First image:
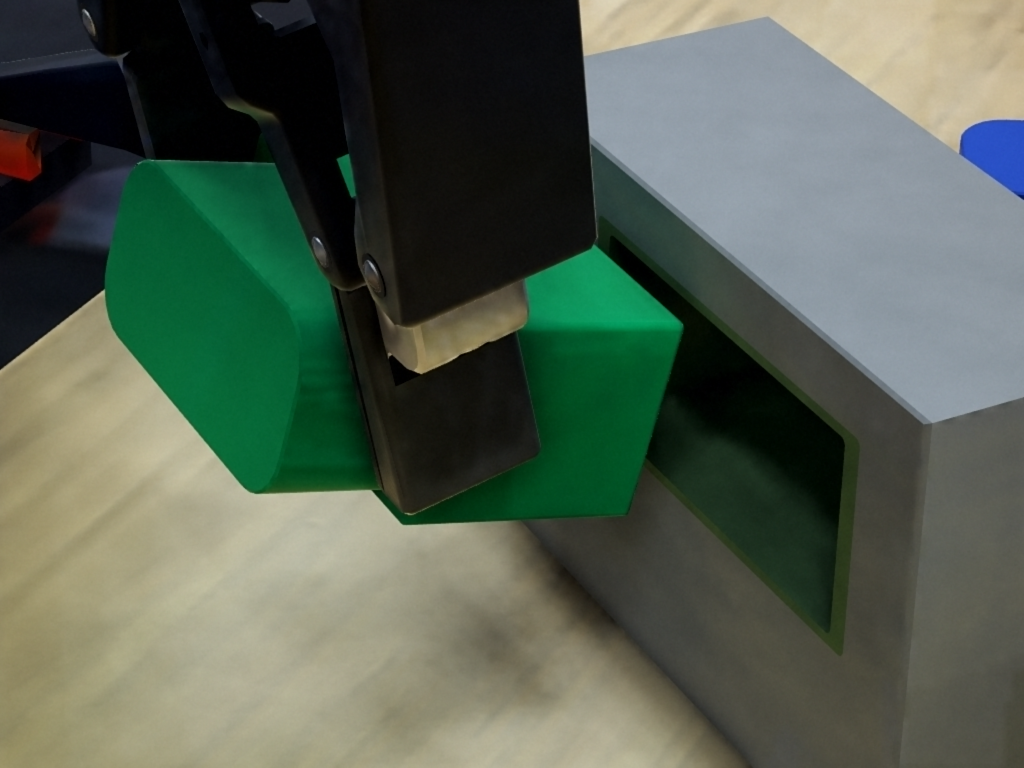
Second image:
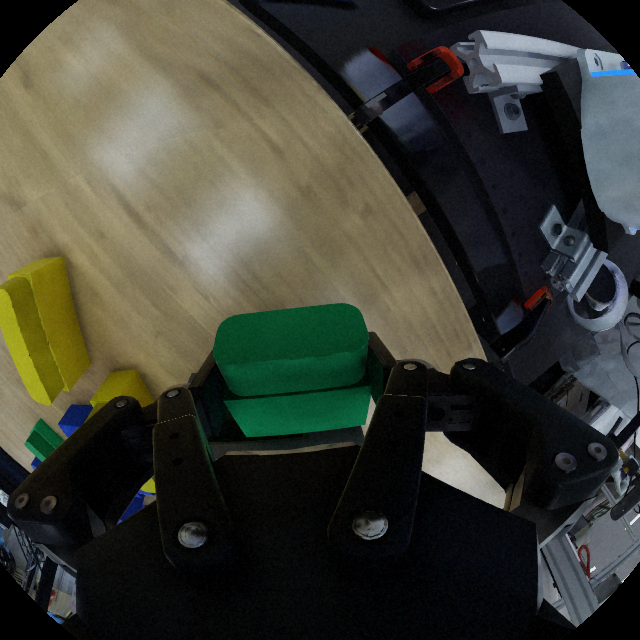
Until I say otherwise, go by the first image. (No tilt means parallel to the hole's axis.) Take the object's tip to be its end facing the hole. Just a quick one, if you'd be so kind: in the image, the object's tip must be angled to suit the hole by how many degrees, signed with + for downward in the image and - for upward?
-11°
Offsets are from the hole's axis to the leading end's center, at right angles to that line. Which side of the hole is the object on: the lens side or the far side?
the far side
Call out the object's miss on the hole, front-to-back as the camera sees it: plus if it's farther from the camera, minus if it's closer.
+26.2 mm
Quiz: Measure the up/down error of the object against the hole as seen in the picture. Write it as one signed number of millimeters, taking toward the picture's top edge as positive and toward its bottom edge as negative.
+21.3 mm
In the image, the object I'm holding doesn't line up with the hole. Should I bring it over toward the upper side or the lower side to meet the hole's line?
lower
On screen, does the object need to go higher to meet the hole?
No
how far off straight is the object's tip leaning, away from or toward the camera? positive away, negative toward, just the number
+9°
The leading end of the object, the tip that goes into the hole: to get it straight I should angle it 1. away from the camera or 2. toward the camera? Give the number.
2
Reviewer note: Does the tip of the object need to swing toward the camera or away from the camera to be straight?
The tip needs to swing 9° toward the camera.
